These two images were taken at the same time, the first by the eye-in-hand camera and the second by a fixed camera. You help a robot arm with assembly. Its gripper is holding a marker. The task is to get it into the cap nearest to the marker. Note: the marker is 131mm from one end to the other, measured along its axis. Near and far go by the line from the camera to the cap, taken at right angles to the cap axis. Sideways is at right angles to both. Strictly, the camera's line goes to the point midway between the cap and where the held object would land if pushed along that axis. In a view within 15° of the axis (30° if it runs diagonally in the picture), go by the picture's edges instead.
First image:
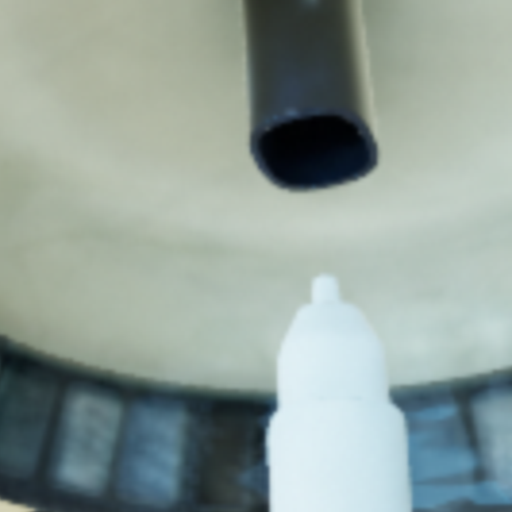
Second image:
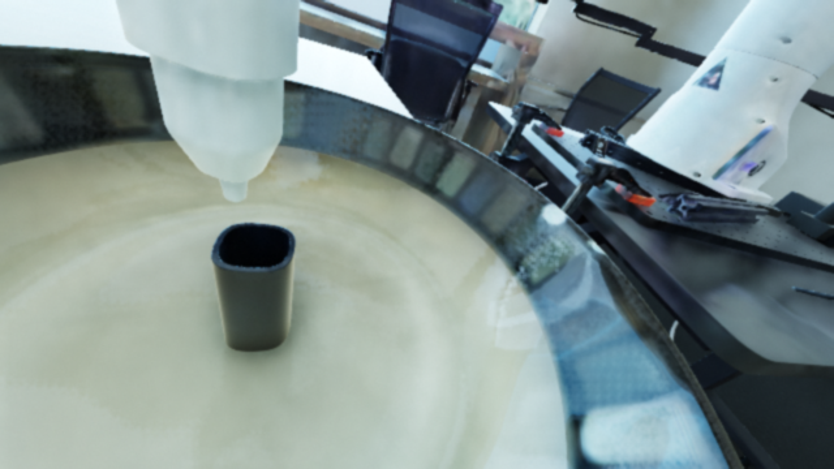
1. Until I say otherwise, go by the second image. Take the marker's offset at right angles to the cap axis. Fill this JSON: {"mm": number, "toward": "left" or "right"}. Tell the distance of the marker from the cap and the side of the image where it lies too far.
{"mm": 3.4, "toward": "left"}
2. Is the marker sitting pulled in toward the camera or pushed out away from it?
Pulled in toward the camera, 6.1 mm.
